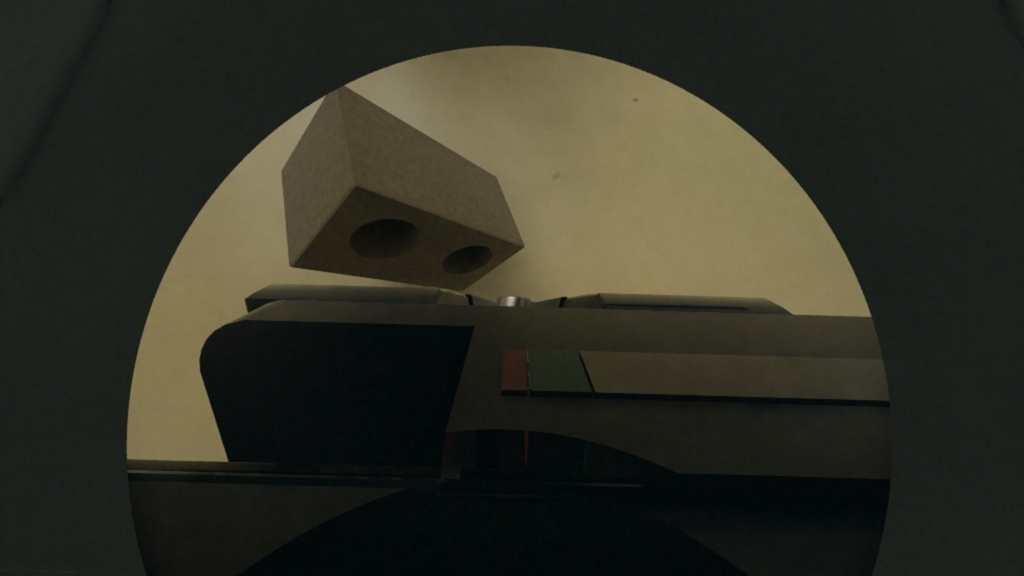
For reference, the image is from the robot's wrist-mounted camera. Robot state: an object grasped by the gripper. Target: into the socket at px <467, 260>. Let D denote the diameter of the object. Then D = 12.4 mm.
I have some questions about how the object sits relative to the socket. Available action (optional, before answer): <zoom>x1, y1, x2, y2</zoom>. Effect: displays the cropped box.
<zoom>390, 190, 590, 390</zoom>
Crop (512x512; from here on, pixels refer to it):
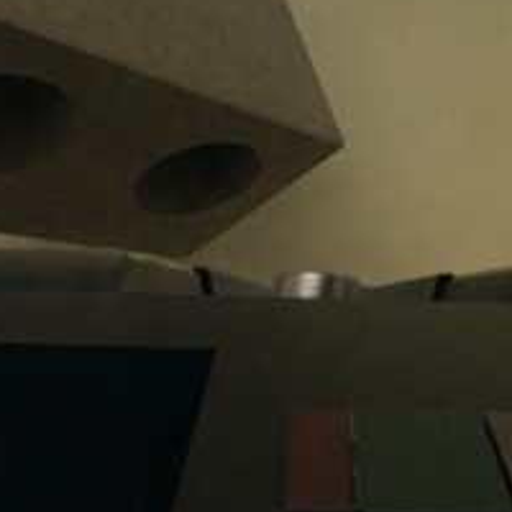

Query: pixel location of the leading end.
(316, 277)

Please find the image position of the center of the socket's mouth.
(198, 180)

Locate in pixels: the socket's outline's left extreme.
(134, 202)

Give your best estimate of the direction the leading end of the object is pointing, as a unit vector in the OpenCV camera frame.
[0.02, -0.99, 0.16]

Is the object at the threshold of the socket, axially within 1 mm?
No

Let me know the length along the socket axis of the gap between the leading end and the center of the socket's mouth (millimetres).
13.6

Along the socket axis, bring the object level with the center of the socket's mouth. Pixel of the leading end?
(285, 193)

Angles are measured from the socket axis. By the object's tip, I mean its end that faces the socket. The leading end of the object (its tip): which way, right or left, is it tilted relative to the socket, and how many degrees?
Right, 21°

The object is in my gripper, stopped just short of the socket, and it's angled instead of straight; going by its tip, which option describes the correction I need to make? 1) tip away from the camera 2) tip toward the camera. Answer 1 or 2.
1

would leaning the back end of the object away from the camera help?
no

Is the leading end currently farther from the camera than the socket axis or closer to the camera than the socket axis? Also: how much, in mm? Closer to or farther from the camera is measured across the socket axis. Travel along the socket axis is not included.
11.7 mm farther

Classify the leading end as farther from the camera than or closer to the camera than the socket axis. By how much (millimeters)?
11.7 mm farther

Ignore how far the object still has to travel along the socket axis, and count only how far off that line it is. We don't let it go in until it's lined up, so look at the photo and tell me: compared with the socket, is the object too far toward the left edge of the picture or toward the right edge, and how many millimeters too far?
Toward the right edge, 10.5 mm

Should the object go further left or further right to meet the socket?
left
